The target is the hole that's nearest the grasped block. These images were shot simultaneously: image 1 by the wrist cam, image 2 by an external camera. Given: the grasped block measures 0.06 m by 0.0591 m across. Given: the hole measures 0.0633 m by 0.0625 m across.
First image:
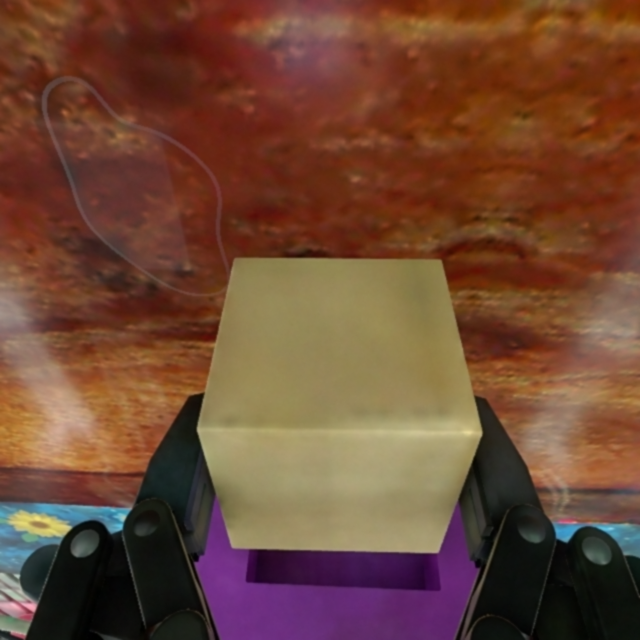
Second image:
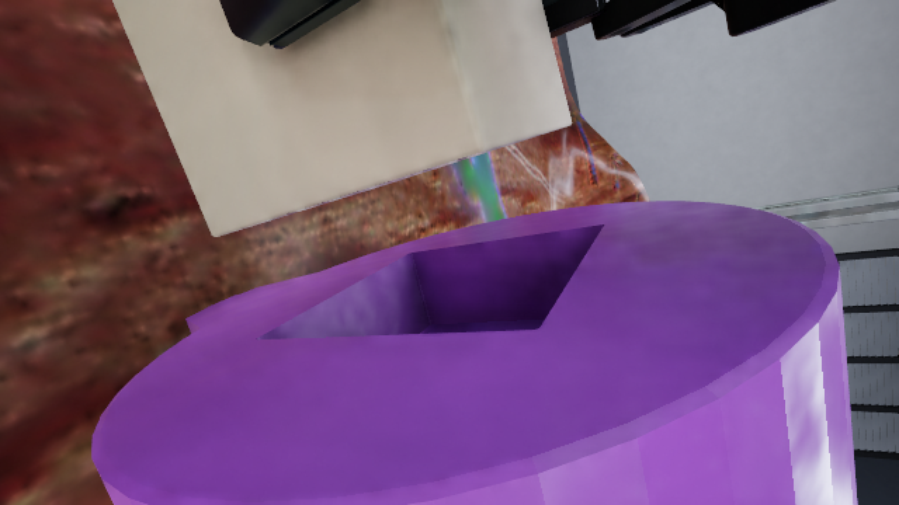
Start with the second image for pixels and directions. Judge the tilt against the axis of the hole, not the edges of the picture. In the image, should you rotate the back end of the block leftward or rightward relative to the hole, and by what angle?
Rightward, 3°
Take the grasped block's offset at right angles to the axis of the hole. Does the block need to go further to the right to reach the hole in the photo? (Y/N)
Y
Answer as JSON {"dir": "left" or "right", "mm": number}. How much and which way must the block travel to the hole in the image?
{"dir": "right", "mm": 2.0}
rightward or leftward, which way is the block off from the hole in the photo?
leftward
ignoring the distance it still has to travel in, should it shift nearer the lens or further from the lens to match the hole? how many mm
further from the lens, 3.3 mm
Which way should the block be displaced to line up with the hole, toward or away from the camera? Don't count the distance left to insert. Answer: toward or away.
away
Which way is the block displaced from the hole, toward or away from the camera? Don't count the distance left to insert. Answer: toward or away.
toward
